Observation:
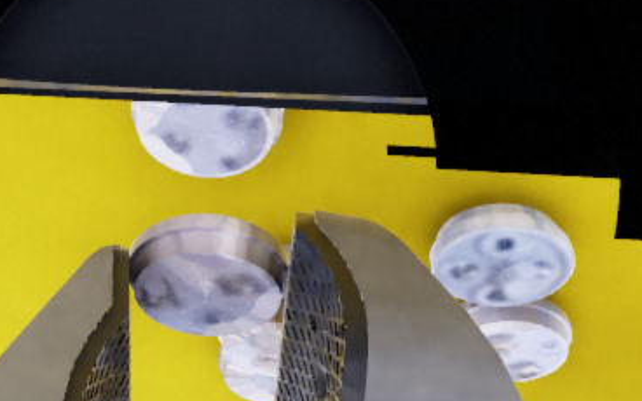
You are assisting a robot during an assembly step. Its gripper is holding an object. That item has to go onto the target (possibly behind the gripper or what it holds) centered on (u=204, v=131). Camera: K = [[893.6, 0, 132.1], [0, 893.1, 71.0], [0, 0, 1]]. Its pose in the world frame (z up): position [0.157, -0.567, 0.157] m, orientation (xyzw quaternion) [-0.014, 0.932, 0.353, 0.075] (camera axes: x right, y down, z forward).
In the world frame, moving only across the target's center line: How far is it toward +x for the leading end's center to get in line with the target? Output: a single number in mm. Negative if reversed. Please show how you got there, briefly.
Move to the right ≈ -3.1 mm, along [-1.00, 0.05, 0.00]
Move further from the camera ≈ -11.9 mm, along [0.05, 1.00, 0.00]
x: -3.1 × -1.0 + -11.9 × 0.05 = 2.5 mm
Answer: 2.5
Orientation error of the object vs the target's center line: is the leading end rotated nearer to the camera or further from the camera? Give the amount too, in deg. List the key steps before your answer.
Leading end at (208, 262)
10 mm back along its center line: (205, 315)
If it were straight, that would be at (202, 314)
The difference has a component of 0.5 px further from the camera
At about 3.7 px/mm, that's 0.5 / 3.7 = 0.1 mm
Its back end leans asin(0.1 / 10) = 1° that way, so its leading end points nearer to the camera
Answer: 1 degree nearer
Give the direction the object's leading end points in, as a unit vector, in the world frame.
[0.05, -0.02, -1.00]
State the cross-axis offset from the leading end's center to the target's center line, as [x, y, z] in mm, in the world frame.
[2.6, -12.0, 0.0]
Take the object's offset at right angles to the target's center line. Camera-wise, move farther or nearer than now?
Nearer
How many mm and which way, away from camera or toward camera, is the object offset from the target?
11.9 mm away from the camera.
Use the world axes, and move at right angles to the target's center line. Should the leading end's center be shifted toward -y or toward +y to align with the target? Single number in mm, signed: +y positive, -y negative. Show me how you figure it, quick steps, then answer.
Move to the right ≈ -3.1 mm, along [-1.00, 0.05, 0.00]
Move further from the camera ≈ -11.9 mm, along [0.05, 1.00, 0.00]
y: -3.1 × 0.05 + -11.9 × 1.0 = -12.1 mm
Answer: -12.1
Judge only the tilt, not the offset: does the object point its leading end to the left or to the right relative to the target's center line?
Left
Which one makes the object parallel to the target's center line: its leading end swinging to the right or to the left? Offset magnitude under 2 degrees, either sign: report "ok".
Right
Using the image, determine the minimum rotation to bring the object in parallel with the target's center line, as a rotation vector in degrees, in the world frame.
[1, 3, 0]
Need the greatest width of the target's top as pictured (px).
139
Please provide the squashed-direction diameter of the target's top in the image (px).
97
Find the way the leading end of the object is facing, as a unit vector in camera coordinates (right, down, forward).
[0.10, -0.67, 0.73]
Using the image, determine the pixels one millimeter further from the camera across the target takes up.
4.2
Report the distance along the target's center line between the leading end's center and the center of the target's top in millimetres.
17.6 mm
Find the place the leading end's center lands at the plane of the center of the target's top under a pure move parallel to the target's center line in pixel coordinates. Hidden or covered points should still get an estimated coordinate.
(216, 181)
